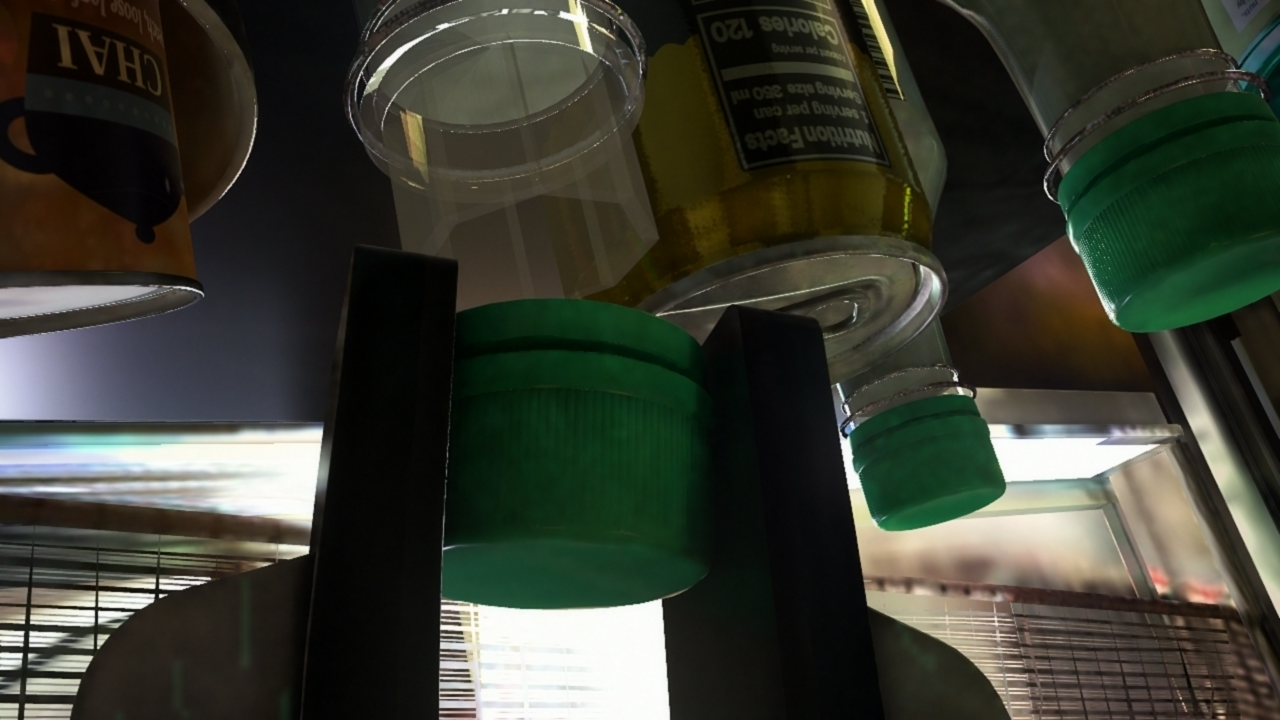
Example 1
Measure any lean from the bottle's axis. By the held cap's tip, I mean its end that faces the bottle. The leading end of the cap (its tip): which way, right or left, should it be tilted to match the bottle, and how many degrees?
Left, 12°

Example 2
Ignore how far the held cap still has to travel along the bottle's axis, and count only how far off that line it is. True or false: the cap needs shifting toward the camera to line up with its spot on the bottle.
True

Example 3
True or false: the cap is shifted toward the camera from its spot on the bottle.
False

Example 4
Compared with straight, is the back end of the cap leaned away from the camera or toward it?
Toward the camera

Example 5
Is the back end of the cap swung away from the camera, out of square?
No

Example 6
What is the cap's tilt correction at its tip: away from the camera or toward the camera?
The tip needs 2° toward the camera.
